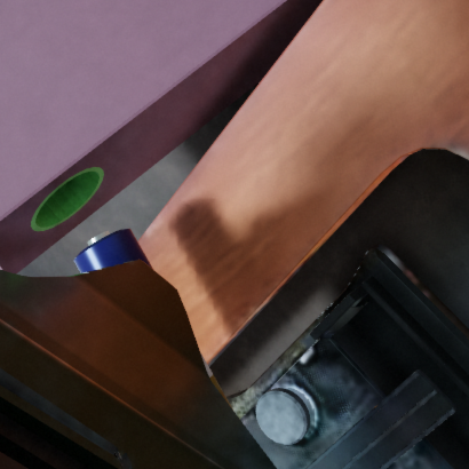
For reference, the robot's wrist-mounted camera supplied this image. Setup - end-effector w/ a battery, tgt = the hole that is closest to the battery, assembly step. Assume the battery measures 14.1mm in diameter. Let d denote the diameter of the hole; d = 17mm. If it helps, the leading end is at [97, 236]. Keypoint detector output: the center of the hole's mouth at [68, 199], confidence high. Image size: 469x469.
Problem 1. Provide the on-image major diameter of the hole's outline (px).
81
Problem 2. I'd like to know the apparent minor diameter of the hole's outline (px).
28
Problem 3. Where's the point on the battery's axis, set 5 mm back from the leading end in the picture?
[108, 256]
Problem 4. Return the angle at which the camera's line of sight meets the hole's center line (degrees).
70
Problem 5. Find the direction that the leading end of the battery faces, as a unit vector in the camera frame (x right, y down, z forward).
[-0.50, -0.86, 0.09]
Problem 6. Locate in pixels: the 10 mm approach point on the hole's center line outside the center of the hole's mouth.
[97, 233]
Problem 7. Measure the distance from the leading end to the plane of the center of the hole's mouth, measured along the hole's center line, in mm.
7.9
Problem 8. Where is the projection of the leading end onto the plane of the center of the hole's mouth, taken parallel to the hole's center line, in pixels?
[75, 211]
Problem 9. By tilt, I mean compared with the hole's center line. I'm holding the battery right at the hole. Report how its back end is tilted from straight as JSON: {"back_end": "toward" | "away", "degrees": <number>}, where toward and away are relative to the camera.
{"back_end": "away", "degrees": 11}
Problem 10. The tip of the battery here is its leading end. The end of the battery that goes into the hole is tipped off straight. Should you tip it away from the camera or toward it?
away
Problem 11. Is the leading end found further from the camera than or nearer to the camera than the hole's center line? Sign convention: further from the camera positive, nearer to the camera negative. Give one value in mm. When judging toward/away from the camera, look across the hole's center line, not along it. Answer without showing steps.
+8.8
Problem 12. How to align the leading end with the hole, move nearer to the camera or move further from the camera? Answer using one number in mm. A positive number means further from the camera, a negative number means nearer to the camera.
-8.8
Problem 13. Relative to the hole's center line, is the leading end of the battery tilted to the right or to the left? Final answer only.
right
